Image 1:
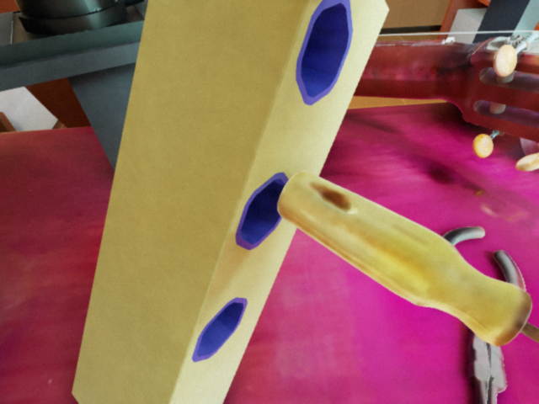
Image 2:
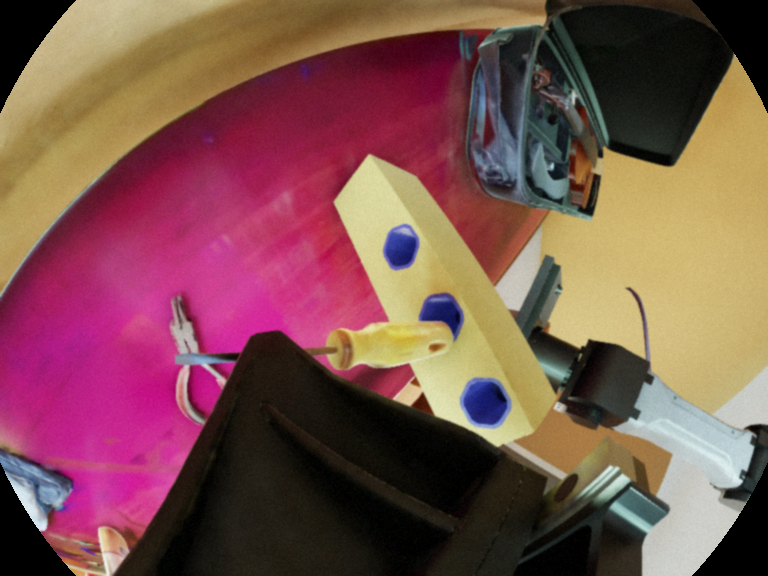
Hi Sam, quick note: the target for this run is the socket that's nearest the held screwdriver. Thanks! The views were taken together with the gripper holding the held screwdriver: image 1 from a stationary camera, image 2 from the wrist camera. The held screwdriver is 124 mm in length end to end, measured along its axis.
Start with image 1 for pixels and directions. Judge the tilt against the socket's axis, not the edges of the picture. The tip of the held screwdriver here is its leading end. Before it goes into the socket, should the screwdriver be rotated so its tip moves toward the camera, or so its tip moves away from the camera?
It should be rotated so its tip moves away from the camera.

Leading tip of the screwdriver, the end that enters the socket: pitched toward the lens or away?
Toward the lens

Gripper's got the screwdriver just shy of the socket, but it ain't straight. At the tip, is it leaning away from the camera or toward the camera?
Toward

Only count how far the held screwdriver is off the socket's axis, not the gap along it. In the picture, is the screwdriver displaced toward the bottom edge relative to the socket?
No

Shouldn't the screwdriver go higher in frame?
No
